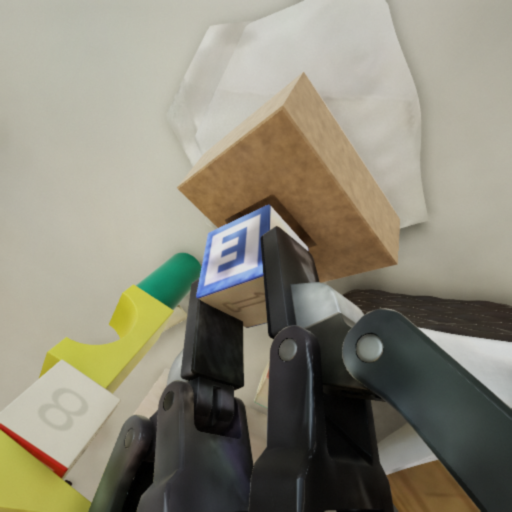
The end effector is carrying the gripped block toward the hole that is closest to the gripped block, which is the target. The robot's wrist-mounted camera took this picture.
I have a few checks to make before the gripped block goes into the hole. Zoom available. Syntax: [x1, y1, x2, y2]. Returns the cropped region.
[170, 130, 380, 340]
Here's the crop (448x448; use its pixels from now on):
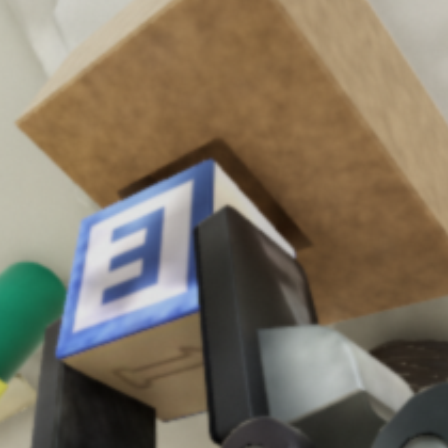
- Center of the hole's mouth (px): (211, 218)
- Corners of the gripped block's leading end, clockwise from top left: (79, 218), (211, 155), (296, 250), (172, 295)
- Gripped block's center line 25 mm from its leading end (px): (183, 347)
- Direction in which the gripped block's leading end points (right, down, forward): [0.05, -0.80, 0.60]
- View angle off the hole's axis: 47.4°
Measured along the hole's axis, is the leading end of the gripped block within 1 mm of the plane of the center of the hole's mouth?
No
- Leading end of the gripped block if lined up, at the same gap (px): (193, 260)
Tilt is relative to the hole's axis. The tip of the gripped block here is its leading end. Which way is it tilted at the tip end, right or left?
left
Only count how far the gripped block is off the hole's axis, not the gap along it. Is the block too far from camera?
No
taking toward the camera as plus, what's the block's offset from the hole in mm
+6.9 mm
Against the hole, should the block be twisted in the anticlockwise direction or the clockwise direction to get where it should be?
anticlockwise
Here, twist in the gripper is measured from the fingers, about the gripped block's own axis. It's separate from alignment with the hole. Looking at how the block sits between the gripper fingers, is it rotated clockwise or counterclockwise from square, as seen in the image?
Clockwise
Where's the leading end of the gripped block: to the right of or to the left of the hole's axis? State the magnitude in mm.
Left, 2.8 mm
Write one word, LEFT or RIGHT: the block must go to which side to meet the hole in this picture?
RIGHT
